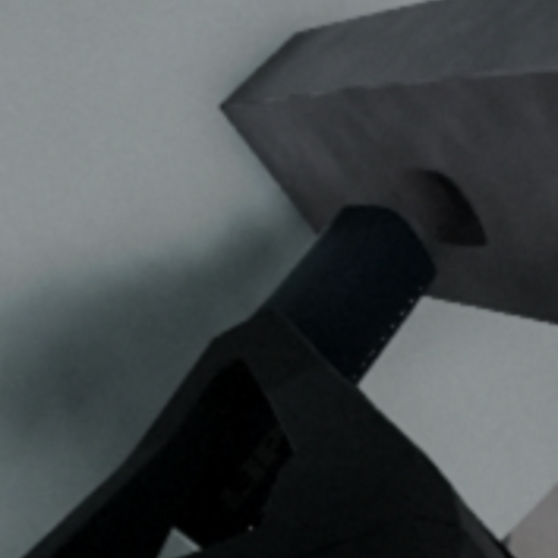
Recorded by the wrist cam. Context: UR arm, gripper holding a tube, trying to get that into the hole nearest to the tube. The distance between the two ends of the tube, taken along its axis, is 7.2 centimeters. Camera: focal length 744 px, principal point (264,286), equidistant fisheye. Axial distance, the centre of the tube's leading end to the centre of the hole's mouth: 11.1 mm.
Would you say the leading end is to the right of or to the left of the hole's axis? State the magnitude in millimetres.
left, 3.5 mm
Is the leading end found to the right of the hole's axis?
no
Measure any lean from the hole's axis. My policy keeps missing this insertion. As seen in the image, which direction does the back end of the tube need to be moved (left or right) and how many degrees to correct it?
Left, 2 degrees
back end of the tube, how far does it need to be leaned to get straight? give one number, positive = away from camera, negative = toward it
+4°
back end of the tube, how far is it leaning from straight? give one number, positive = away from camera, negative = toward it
-4°
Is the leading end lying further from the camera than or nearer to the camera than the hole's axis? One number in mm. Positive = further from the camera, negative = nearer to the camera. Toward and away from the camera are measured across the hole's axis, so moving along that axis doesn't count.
4.3
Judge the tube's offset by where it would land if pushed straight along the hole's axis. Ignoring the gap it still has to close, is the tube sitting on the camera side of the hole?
No
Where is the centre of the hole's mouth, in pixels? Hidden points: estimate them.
(439,208)
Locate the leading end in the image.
(391,242)
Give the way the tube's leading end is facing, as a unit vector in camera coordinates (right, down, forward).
[0.60, -0.72, 0.35]
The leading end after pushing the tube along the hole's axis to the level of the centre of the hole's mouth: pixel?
(420,205)
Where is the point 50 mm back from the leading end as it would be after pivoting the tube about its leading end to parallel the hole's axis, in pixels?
(236,429)
